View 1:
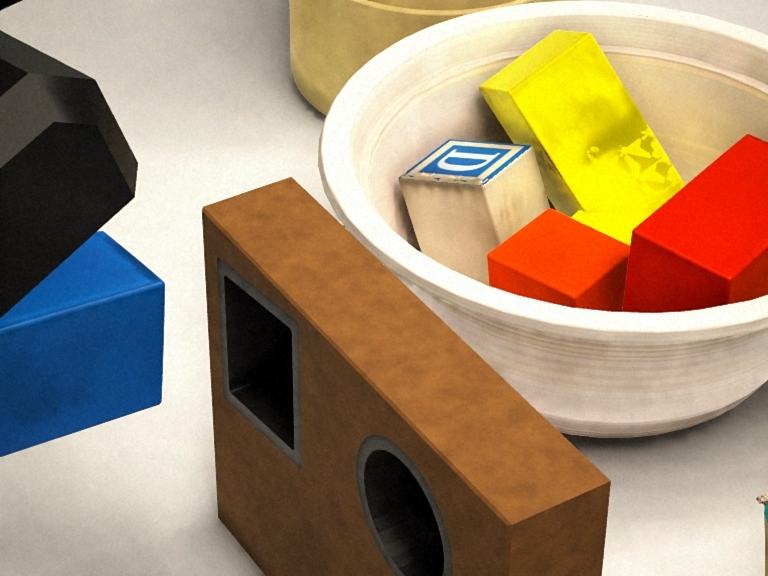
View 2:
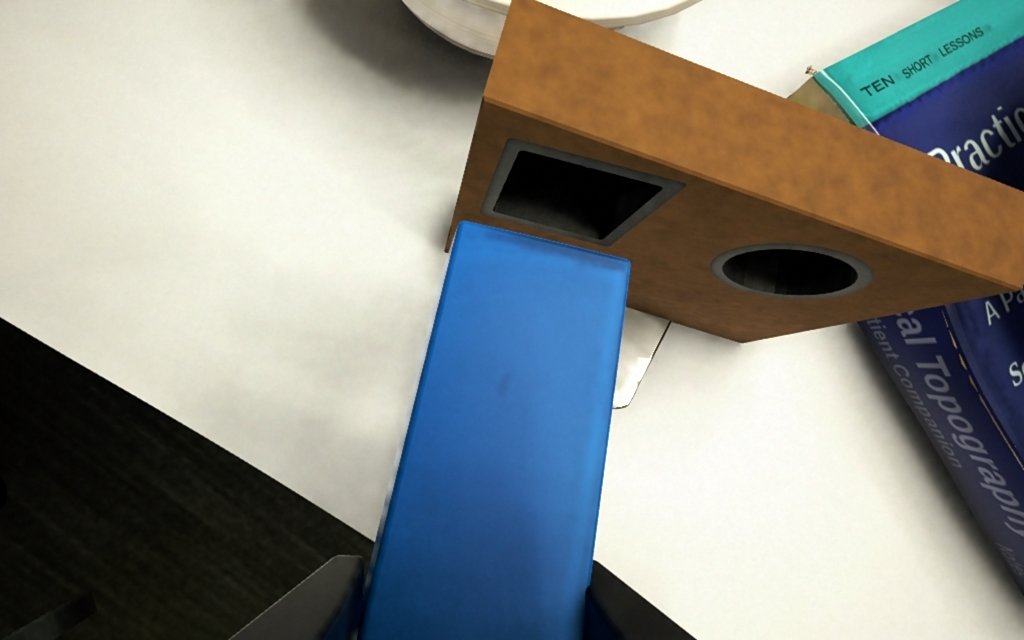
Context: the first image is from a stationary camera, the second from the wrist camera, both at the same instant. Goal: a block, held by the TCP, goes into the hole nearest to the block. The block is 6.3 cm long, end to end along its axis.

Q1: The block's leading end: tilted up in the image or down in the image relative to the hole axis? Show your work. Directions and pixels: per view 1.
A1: Leading end at [135, 315]
30 mm back along its center line: [8, 354]
If it were straight, that would be at [7, 361]
The difference has a component of 5.9 px up in the image
At about 4.75 px/mm, that's 5.9 / 4.75 = 1.2 mm
Its back end leans asin(1.2 / 30) = 2° that way, so its leading end points down in the image
Answer: Down

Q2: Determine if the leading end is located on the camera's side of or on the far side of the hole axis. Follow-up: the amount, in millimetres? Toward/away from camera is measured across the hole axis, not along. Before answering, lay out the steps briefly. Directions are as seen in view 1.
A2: View 1: leading end at [135, 315], hole at [259, 362]
View 2: leading end at [522, 268], hole at [566, 200]
Let g be the gap along the axis, d the offset away from view 1's camera, and s the offset downward in view 1
s ≈ -19.1 mm
In view 1 it looks 21.6 mm out along the axis: 0.93 g + 0.37 d + 0.01 s = 21.6
In view 2 it looks -5.2 mm across the axis (right is positive): -0.87 d + 0.5 s = -5.2
Solving: g = 25.4 mm, d = -5.0 mm
Answer: Camera's side, 5.0 mm

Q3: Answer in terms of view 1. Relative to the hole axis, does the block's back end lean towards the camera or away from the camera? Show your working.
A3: If it were straight, the block would be seen about 71° from end-on
It's seen about 67° from end-on
Its back end leans 71 - 67 = 4° towards the camera, so its leading end points away from the camera
Answer: Towards
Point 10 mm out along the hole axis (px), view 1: [219, 377]
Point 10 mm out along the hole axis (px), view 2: [557, 239]
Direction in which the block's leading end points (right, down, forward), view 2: [0.19, -0.94, 0.29]
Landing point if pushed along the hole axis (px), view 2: [551, 153]
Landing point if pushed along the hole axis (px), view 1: [237, 279]
